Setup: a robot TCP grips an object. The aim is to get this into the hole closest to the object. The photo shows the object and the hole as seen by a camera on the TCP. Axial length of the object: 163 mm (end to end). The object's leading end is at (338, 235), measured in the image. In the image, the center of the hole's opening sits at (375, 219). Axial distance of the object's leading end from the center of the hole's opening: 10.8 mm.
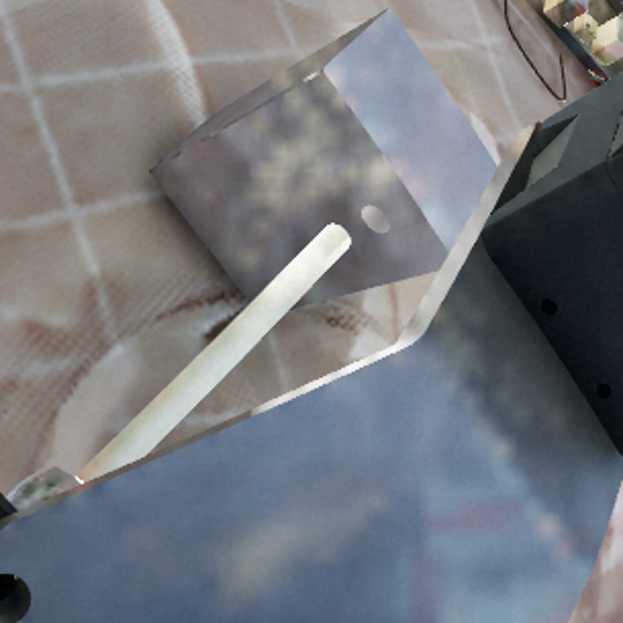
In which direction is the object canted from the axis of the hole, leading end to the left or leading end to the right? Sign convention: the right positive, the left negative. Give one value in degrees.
-1

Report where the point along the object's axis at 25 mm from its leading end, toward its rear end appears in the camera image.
(273, 308)

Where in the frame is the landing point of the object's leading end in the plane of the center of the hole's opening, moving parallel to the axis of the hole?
(363, 208)
